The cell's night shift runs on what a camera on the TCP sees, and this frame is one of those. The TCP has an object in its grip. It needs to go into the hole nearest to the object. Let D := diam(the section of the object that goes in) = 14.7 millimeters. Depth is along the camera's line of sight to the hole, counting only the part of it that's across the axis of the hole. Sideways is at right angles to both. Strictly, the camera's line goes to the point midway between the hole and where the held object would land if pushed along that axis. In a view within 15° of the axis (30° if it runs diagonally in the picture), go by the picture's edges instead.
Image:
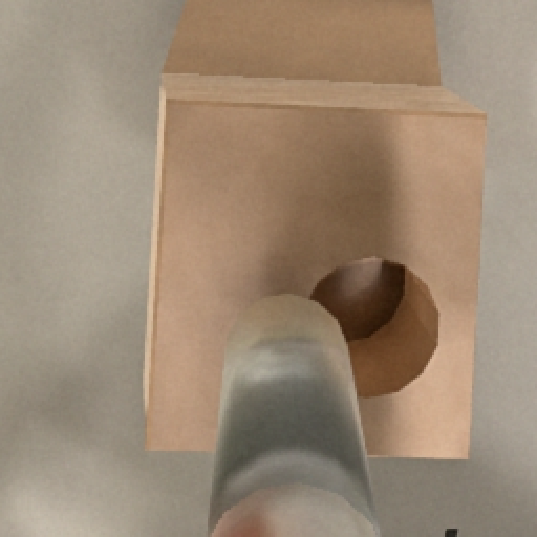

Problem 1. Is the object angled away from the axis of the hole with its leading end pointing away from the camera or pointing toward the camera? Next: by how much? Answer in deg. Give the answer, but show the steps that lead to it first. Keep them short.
Leading end at (286, 353)
30 mm back along its center line: (289, 455)
If it were straight, that would be at (321, 455)
The difference has a component of 13.4 px toward the camera
At about 10.3 px/mm, that's 13.4 / 10.3 = 1.3 mm
Its tail end leans asin(1.3 / 30) = 2° that way, so its leading end points away from the camera
So: away, 2°
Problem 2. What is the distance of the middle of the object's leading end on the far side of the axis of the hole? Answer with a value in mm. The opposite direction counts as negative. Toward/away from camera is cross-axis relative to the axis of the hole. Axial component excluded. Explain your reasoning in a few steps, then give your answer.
Leading end at (286, 353), hole at (370, 327)
Gap along the axis ≈ 13.7 mm
Pushed straight in, it lands at (274, 317)
Its miss has a component of 50.4 px toward the camera
Scale that way ≈ 7.74 px/mm
Offset = 50.4 / 7.74 = 6.5 mm
So: -6.5
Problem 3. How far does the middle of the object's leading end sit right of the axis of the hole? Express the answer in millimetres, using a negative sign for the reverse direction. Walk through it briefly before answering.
Leading end at (286, 353), hole at (370, 327)
Gap along the axis ≈ 13.7 mm
Pushed straight in, it lands at (274, 317)
Its miss has a component of 84.1 px left
Scale that way ≈ 7.79 px/mm
Offset = 84.1 / 7.79 = 10.8 mm
So: -10.8
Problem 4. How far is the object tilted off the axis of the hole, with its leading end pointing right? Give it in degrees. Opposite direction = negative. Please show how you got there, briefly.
Leading end at (286, 353)
30 mm back along its center line: (289, 455)
If it were straight, that would be at (321, 455)
The difference has a component of 28.5 px left
At about 10.42 px/mm, that's 28.5 / 10.42 = 2.7 mm
Its tail end leans asin(2.7 / 30) = 5° that way, so its leading end points right
So: +5
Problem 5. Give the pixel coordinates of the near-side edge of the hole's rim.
(341, 263)
